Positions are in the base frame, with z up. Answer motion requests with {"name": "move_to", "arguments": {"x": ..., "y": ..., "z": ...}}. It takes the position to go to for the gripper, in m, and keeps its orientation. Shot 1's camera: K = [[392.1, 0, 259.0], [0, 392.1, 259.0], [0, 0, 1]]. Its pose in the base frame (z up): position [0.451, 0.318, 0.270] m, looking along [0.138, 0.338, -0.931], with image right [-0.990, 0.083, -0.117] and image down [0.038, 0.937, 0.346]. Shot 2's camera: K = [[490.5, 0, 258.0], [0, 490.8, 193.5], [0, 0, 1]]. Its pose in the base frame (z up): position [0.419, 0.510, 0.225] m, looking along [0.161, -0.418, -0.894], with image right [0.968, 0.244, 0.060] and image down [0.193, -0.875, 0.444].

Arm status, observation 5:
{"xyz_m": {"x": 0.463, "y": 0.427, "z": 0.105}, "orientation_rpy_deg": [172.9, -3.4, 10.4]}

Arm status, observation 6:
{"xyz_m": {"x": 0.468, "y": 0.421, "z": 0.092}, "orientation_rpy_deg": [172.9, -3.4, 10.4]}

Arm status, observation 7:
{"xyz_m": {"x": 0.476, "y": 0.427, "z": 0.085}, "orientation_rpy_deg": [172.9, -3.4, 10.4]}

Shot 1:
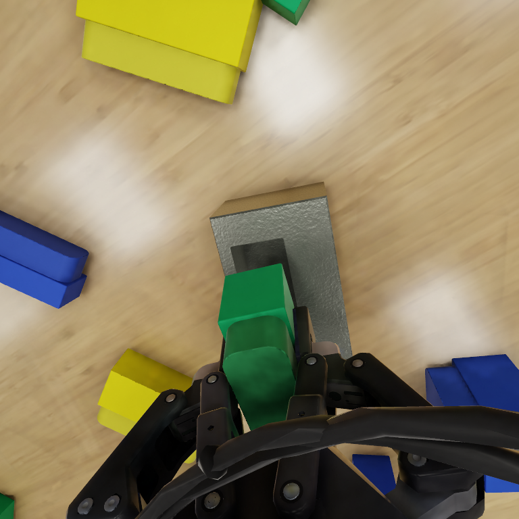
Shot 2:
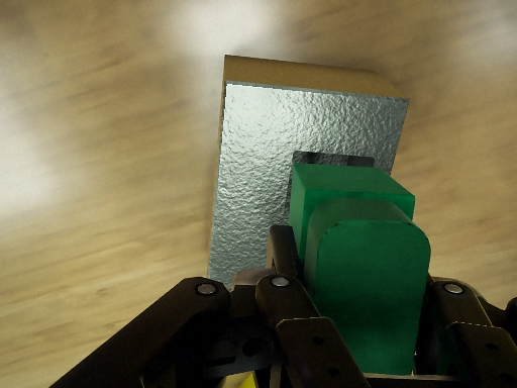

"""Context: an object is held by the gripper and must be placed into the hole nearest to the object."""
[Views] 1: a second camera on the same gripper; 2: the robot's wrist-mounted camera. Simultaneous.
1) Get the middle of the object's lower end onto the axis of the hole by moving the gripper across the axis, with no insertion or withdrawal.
{"name": "move_to", "arguments": {"x": 0.479, "y": 0.423, "z": 0.085}}

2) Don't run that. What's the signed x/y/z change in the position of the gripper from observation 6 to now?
{"x": 0.008, "y": 0.006, "z": -0.007}

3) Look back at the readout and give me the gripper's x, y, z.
{"x": 0.476, "y": 0.427, "z": 0.085}

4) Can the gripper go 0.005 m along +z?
{"name": "move_to", "arguments": {"x": 0.476, "y": 0.427, "z": 0.090}}
